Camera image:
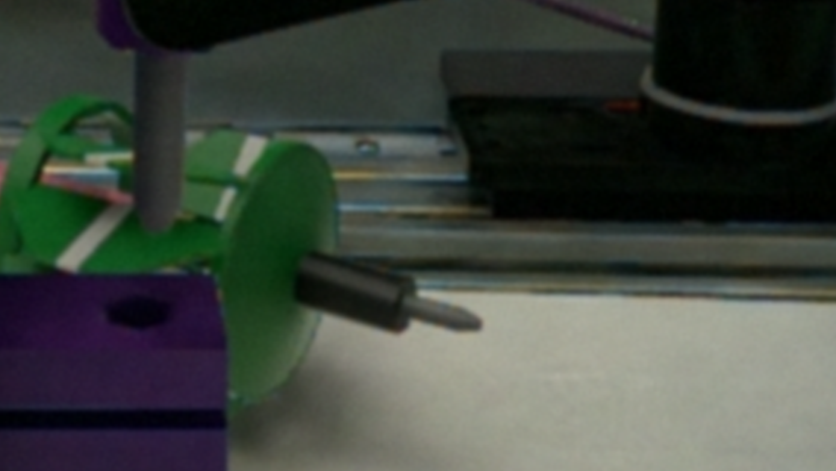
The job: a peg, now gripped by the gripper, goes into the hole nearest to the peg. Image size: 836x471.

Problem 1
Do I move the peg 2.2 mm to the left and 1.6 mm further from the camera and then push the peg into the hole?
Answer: No. Swing the peg's tail end 3° further from the camera, pivoting on its leading end. Then make that move, and slide it straight in.
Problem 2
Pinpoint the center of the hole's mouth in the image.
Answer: (137, 309)
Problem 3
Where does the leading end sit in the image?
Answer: (156, 228)
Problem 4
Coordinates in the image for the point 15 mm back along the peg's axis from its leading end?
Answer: (160, 108)
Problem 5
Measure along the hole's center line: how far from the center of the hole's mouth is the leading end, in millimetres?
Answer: 11.1 mm
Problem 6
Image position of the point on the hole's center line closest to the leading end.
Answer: (137, 222)
